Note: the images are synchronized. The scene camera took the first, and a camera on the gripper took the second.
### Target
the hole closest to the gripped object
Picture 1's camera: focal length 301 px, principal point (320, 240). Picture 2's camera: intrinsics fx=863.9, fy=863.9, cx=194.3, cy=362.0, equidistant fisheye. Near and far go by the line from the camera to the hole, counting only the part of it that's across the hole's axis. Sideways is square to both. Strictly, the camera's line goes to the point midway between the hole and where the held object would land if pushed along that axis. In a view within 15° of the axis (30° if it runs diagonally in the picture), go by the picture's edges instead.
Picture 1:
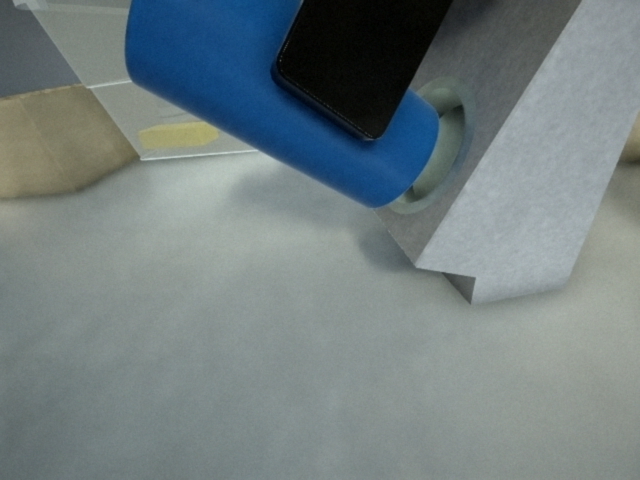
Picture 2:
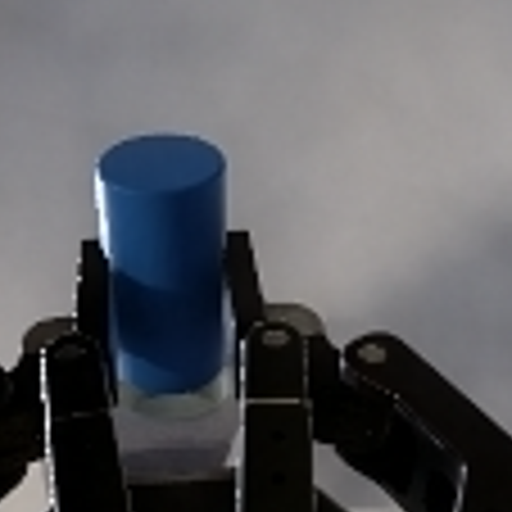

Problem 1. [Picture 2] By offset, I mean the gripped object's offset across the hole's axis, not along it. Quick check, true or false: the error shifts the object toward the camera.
False

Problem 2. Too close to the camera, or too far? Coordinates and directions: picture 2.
Too far.

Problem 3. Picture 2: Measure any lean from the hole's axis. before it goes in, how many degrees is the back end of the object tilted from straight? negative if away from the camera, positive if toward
+12.7°
